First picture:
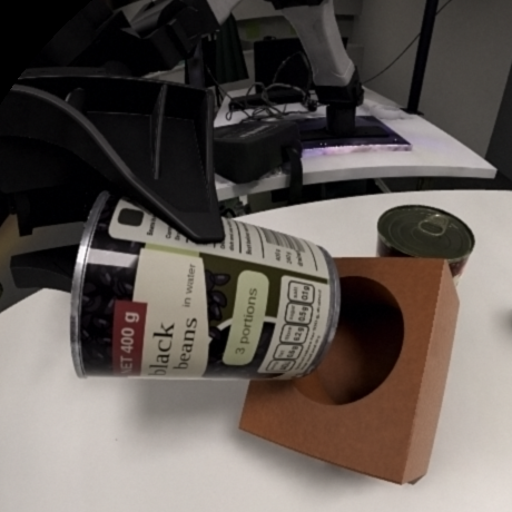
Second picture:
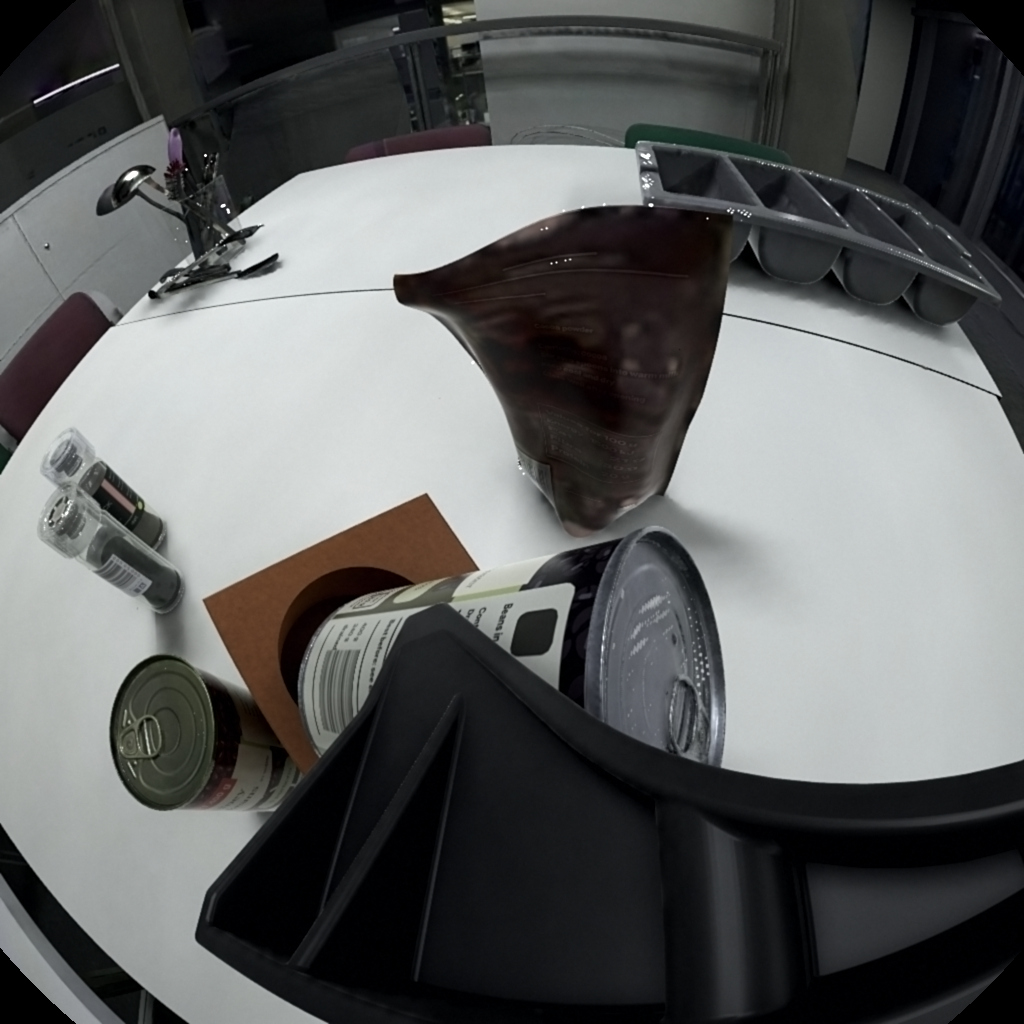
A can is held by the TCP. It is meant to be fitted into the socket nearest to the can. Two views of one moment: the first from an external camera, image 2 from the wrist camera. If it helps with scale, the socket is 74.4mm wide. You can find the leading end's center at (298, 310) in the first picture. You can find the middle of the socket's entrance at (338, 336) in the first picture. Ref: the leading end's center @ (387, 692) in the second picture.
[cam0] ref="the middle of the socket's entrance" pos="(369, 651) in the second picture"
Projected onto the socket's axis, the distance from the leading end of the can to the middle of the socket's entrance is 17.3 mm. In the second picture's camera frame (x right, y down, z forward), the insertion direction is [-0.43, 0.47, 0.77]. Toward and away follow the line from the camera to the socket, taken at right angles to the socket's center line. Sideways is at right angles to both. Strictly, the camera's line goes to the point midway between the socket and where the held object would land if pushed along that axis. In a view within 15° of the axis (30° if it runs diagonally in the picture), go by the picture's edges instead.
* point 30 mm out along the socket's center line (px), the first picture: (308, 316)
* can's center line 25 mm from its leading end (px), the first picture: (255, 304)
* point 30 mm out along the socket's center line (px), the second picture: (382, 634)
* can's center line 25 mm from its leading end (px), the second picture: (432, 696)
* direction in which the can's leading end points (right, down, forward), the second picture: [-0.77, 0.24, 0.59]
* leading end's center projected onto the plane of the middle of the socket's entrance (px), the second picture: (379, 697)
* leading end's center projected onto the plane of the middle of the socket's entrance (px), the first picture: (315, 321)
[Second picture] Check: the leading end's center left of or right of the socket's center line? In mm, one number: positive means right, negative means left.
5.8
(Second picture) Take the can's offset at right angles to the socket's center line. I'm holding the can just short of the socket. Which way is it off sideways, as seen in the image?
Right.
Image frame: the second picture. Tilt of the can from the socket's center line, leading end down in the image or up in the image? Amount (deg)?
6° up
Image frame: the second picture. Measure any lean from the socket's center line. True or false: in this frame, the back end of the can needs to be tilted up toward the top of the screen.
True
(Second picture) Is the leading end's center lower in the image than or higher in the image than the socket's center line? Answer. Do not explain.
lower
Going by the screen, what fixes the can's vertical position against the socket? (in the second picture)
Bring it higher
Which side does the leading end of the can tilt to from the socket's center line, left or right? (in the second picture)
left
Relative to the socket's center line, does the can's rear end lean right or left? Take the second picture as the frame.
right
